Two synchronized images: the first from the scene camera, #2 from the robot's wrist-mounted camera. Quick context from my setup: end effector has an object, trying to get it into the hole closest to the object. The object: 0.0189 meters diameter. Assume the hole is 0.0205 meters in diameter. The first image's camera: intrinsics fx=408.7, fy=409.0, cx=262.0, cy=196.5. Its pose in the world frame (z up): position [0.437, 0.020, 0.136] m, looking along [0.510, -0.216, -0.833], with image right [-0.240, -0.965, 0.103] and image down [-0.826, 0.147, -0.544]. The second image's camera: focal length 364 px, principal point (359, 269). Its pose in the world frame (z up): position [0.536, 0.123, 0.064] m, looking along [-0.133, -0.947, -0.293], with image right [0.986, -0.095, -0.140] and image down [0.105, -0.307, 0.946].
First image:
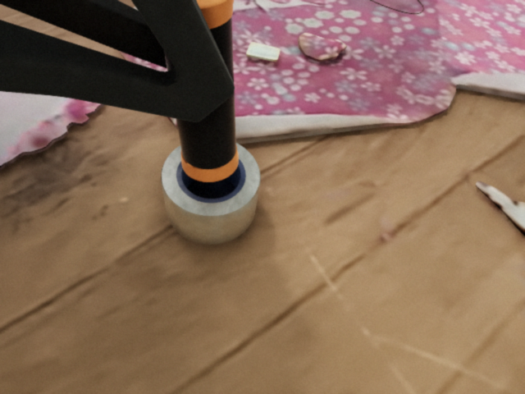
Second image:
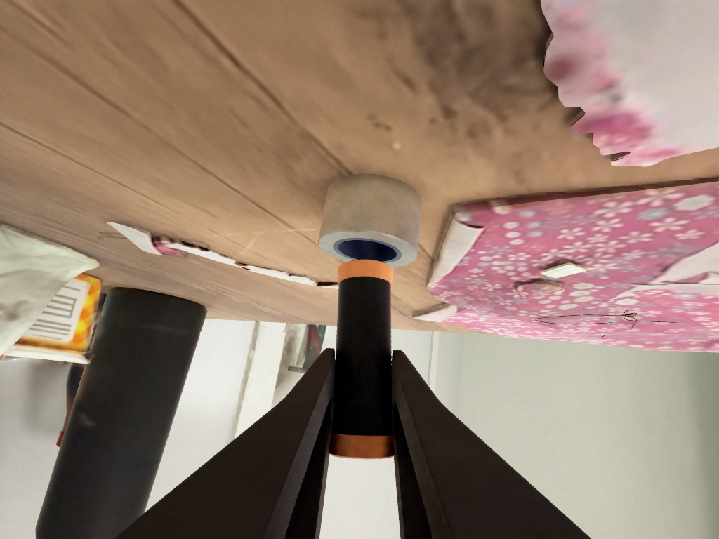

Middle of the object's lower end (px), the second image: (365, 269)
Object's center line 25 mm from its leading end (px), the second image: (363, 342)
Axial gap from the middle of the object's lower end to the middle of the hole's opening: 6.6 mm
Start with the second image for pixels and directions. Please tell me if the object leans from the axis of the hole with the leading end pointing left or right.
Left
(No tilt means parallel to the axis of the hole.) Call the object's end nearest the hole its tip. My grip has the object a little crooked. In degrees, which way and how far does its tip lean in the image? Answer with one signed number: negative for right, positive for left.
7°
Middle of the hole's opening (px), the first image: (211, 173)
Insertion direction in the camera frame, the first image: [-0.10, 0.54, 0.83]
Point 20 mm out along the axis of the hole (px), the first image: (211, 135)
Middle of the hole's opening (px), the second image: (367, 251)
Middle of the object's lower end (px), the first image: (210, 161)
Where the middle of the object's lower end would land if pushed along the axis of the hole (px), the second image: (367, 251)
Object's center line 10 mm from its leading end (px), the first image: (208, 139)
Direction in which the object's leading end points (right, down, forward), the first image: [-0.03, 0.63, 0.77]
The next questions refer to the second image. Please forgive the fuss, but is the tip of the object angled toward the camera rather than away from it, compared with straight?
No
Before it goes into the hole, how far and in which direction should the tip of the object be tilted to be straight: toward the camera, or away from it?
4° toward the camera
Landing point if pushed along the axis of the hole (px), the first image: (210, 173)
